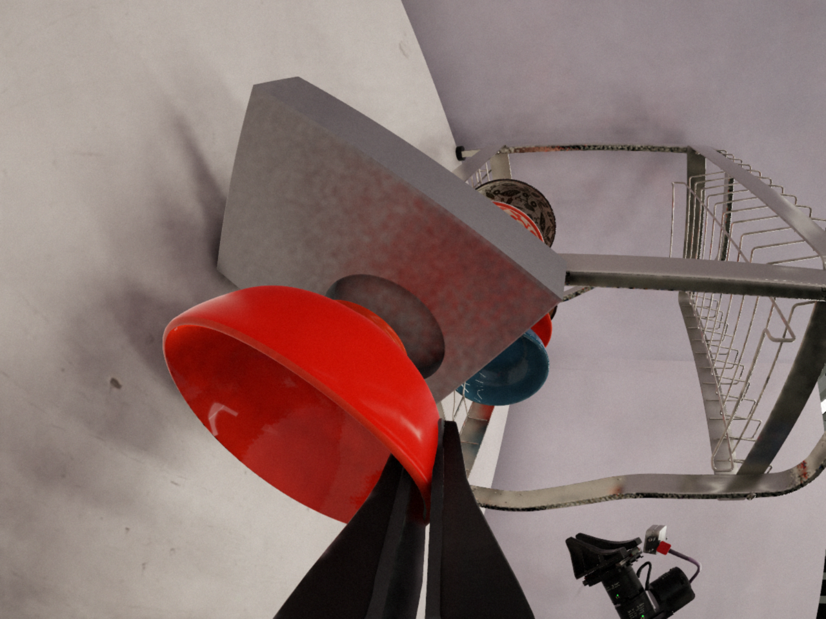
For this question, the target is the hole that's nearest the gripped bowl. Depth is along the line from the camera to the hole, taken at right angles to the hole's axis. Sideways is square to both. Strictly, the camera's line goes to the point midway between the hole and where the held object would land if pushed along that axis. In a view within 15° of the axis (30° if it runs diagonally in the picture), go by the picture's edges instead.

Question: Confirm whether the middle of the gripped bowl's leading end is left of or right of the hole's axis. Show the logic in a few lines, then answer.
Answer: Leading end at [356, 346], hole at [380, 333]
Gap along the axis ≈ 13.8 mm
Pushed straight in, it lands at [371, 327]
Its miss has a component of 11.0 px left
Scale that way ≈ 2.19 px/mm
Offset = 11.0 / 2.19 = 5.0 mm
Final answer: Left

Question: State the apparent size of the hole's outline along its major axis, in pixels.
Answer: 136

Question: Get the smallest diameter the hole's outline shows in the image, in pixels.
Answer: 90

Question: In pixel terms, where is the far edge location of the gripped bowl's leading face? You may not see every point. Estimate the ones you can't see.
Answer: [338, 371]

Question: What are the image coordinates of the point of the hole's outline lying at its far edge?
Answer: [356, 364]

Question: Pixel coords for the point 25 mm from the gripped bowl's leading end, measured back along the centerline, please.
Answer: [326, 386]

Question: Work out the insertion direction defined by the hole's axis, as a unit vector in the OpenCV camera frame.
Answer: [0.39, -0.57, 0.73]

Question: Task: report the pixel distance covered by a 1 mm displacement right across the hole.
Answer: 2.2

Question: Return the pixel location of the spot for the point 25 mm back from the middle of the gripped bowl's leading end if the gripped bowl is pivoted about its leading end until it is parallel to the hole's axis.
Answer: [326, 386]

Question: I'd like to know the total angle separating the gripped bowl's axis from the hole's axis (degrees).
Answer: 0

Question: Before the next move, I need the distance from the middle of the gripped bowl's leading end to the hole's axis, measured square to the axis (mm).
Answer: 5.0
